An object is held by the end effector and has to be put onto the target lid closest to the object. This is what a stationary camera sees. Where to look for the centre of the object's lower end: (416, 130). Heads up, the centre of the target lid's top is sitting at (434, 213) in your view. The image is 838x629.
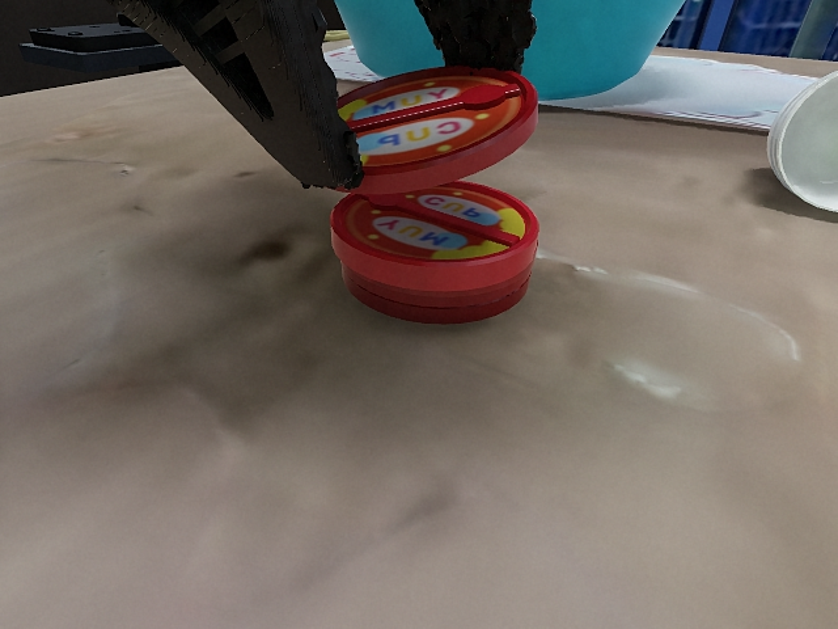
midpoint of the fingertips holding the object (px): (423, 128)
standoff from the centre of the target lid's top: 20.1 mm
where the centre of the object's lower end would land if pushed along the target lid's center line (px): (413, 219)
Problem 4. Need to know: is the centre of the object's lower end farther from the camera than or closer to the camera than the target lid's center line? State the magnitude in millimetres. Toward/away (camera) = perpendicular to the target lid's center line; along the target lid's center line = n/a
closer, 4.3 mm
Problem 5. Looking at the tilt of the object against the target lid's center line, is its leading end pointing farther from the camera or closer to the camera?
farther
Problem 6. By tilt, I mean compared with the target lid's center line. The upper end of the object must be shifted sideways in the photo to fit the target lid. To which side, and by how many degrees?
Right, 12.6°
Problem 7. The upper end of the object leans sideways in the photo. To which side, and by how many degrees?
Left, 12.6°
